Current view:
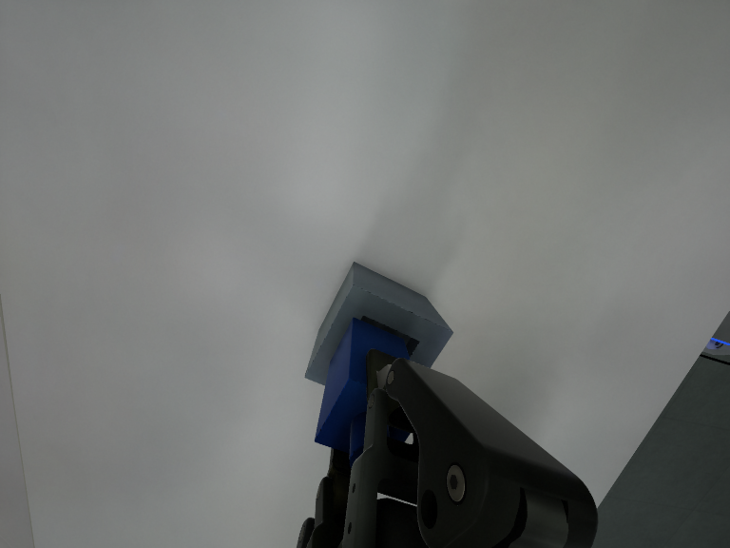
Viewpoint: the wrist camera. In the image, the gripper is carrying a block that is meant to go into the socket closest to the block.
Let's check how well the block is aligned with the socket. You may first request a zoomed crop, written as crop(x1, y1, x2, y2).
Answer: crop(290, 270, 460, 440)
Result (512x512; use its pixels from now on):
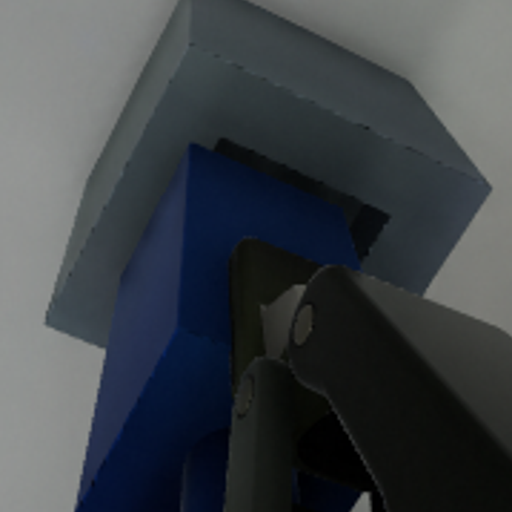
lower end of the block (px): [230, 243]
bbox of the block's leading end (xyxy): [119, 140, 343, 338]
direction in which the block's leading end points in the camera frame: [-0.02, -0.27, 0.96]
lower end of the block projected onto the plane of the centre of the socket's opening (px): [230, 242]

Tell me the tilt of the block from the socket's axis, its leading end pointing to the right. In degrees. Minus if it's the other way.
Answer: 1

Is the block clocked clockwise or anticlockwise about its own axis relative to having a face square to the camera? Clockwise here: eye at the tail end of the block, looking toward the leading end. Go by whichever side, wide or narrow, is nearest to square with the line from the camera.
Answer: clockwise

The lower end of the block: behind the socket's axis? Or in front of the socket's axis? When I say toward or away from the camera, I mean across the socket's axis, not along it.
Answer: in front

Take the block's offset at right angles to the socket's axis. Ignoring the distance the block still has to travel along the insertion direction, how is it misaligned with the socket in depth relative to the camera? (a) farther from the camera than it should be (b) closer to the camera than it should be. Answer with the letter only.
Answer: b
